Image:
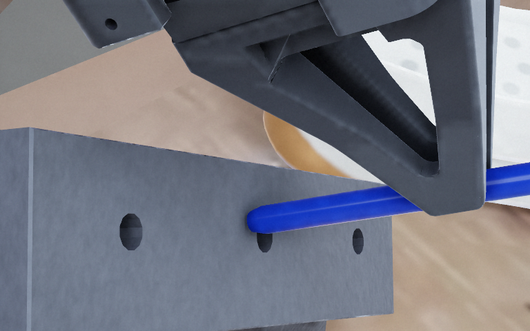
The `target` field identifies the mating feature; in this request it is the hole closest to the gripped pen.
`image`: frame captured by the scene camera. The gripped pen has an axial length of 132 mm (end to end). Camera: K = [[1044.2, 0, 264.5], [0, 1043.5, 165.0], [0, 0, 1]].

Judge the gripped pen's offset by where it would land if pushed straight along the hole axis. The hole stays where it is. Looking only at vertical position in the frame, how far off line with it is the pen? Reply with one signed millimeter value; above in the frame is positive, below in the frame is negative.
+4.5 mm

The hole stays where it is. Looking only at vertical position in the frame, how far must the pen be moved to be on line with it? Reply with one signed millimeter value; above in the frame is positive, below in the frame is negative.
-4.5 mm

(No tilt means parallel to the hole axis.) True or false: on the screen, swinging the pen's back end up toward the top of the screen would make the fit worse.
True

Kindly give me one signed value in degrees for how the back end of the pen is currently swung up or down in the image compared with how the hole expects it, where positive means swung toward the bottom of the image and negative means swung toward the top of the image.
-6°

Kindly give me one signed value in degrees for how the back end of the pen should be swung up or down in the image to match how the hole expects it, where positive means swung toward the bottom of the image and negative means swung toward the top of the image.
+6°

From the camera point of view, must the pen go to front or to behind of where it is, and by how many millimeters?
To behind, 8.0 mm
